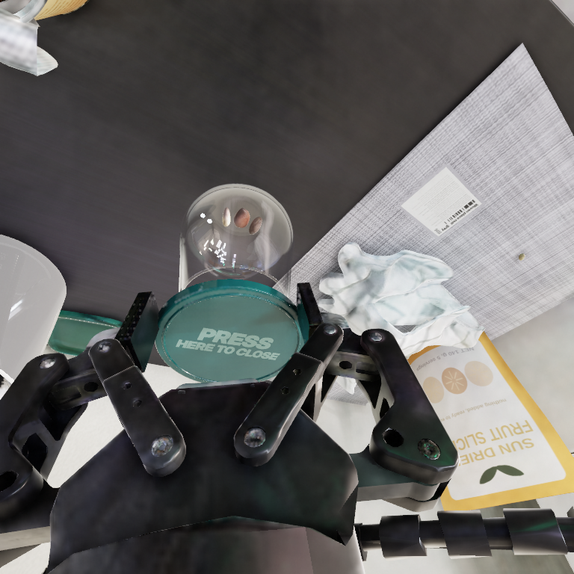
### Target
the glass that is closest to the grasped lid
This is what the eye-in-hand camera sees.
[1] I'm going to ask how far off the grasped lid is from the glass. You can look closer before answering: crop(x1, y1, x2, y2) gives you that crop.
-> crop(100, 190, 340, 430)
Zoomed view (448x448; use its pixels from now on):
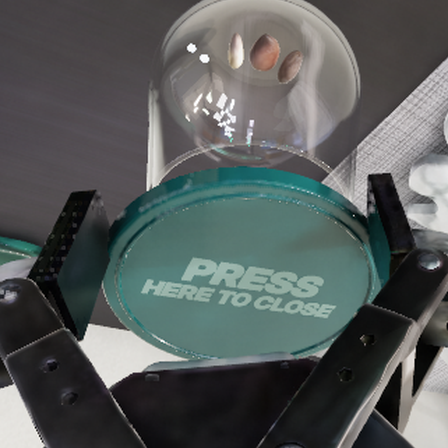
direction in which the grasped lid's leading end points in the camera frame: [-0.11, -0.64, 0.76]
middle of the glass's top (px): (251, 217)

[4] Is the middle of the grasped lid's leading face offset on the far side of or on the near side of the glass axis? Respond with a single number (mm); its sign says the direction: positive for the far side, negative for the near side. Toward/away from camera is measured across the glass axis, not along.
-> -0.4
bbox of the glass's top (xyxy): [144, 141, 352, 277]

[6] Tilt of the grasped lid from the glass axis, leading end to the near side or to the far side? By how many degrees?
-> 6.3 degrees to the far side

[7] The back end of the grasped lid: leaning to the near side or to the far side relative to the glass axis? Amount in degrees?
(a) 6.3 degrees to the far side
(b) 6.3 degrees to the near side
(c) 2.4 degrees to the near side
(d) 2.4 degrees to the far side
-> b
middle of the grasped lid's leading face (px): (246, 272)
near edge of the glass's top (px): (256, 140)
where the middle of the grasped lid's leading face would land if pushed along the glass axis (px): (250, 216)
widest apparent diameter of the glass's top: 208 px
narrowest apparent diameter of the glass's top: 135 px
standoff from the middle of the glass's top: 23.9 mm
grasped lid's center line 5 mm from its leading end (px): (246, 284)
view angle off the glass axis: 49.3 degrees

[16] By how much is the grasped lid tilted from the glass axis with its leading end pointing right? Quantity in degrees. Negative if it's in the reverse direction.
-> -1.5

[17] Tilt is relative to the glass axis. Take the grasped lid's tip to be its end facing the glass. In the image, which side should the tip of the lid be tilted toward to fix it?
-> Right
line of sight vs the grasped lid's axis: 48.3 degrees
